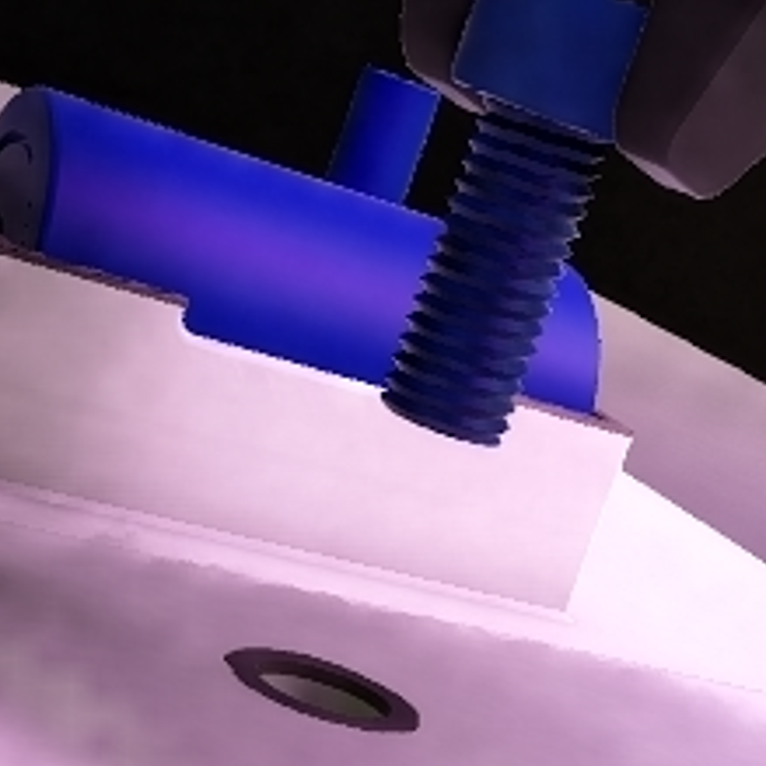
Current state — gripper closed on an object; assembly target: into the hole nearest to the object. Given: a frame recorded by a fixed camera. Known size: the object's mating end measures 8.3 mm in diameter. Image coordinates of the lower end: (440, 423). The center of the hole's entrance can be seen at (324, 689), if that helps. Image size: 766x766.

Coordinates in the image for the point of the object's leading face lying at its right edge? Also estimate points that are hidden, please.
(504, 445)
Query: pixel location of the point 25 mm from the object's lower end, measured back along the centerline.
(575, 40)
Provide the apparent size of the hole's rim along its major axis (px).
143 px
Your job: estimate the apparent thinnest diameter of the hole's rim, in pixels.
38 px
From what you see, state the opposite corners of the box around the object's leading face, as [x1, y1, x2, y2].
[376, 398, 503, 447]
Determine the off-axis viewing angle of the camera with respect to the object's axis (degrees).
80 deg
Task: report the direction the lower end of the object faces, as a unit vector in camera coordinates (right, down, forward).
[-0.35, 0.92, 0.16]
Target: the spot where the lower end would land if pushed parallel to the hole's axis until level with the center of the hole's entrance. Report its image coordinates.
(345, 685)
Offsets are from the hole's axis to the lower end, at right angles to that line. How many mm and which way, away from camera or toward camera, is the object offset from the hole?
2.3 mm away from the camera.
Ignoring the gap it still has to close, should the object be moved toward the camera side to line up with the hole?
Yes
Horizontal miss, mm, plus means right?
1.2 mm
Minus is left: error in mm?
1.2 mm
